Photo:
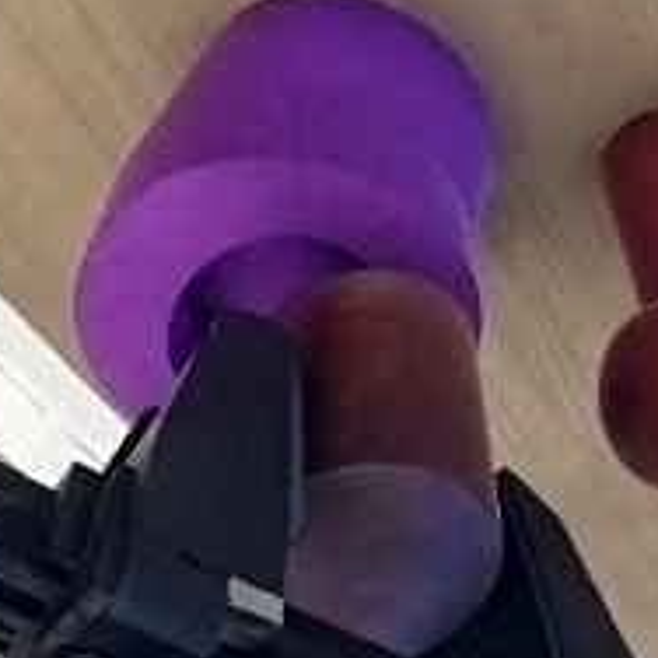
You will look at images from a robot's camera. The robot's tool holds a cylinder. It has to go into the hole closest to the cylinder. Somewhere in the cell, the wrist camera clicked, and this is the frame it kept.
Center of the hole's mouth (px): (275, 337)
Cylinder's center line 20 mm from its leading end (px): (353, 472)
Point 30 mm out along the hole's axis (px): (262, 476)
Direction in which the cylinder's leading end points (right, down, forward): [-0.02, -0.60, 0.80]
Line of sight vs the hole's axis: 41°
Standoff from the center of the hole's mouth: 13.1 mm
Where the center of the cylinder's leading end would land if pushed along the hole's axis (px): (355, 325)
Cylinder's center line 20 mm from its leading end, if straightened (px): (355, 480)

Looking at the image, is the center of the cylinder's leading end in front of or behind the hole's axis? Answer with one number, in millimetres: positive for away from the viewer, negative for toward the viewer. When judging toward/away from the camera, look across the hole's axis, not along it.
-3.6

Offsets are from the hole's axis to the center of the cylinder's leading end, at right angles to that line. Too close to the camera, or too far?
Too close.

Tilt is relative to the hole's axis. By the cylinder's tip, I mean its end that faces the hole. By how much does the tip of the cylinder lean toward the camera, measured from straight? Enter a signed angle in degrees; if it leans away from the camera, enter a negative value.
-5°

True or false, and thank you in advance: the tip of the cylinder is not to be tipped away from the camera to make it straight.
True
